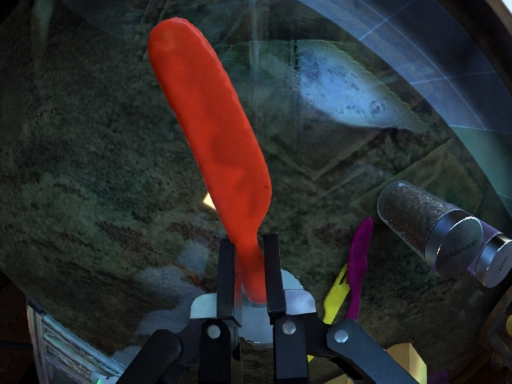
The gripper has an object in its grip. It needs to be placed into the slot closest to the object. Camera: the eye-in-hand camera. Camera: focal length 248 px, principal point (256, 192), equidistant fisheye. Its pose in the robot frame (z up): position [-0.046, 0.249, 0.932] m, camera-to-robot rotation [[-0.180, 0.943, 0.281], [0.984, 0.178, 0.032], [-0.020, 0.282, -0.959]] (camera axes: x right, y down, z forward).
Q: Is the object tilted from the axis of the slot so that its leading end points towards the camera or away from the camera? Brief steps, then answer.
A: If it were straight, the object would be seen about 17° from end-on
It's seen about 20° from end-on
Its rear end leans 20 - 17 = 3° away from the camera, so its leading end points towards the camera
=> towards
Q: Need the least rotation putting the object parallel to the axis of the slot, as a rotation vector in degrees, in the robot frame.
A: [0, 2, 1]
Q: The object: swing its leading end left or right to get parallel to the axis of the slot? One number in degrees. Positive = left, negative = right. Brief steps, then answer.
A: Leading end at (263, 302)
50 mm back along its center line: (255, 274)
If it were straight, that would be at (254, 278)
The difference has a component of 2.1 px right
At about 1.79 px/mm, that's 2.1 / 1.79 = 1.2 mm
Its rear end leans asin(1.2 / 50) = 1° that way, so its leading end points left
=> -1
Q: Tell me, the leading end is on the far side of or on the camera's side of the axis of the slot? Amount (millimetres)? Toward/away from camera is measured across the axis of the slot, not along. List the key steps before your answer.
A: Leading end at (263, 302), slot at (264, 302)
Gap along the axis ≈ 4.2 mm
Pushed straight in, it lands at (264, 304)
Its miss has a component of 1.3 px towards the camera
Scale that way ≈ 1.24 px/mm
Offset = 1.3 / 1.24 = 1.0 mm
=> 1.0 mm to the camera's side
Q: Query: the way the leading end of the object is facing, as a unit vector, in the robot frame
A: [0.83, 0.27, -0.48]
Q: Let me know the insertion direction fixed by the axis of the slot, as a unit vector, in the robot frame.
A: [0.81, 0.27, -0.52]
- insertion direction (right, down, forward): [0.14, 0.66, 0.74]
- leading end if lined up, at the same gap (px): (263, 301)
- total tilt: 3 deg
